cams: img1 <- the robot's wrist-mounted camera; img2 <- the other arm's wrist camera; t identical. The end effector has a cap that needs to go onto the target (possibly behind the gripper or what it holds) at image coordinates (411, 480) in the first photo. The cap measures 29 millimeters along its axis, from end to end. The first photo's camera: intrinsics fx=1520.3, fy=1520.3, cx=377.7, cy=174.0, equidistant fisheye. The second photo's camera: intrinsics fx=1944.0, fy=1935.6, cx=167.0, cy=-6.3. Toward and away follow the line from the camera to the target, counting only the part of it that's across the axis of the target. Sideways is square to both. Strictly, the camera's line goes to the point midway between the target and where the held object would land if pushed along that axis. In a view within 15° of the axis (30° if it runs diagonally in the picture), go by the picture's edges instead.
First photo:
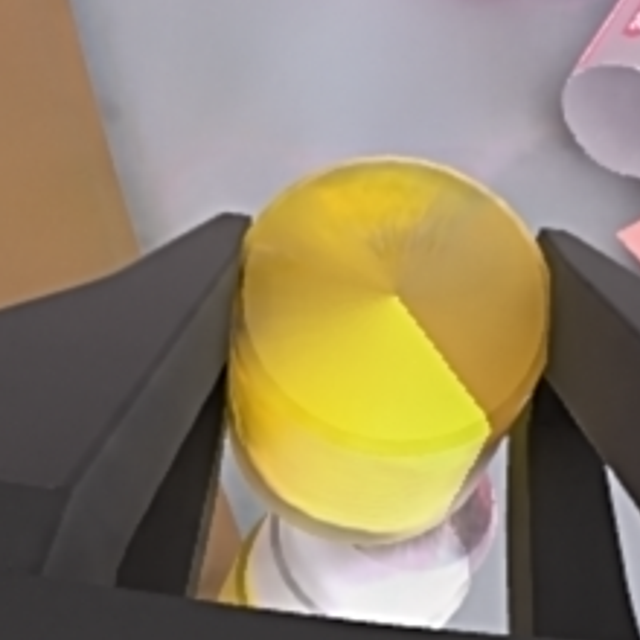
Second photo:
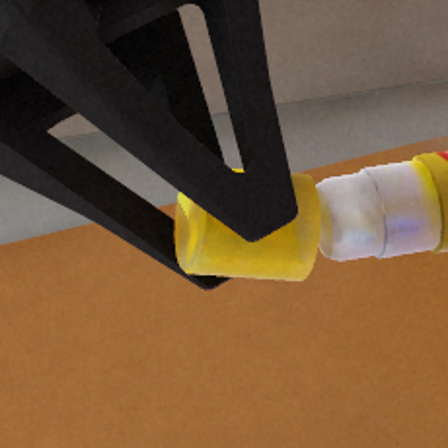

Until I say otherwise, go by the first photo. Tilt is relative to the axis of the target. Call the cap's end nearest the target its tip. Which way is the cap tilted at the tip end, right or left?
Right

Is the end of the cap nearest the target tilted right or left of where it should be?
right

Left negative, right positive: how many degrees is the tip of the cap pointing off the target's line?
3°

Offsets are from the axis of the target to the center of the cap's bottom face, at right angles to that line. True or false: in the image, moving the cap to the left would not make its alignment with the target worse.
False

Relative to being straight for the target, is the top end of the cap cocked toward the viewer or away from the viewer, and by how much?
Toward the viewer, 13°
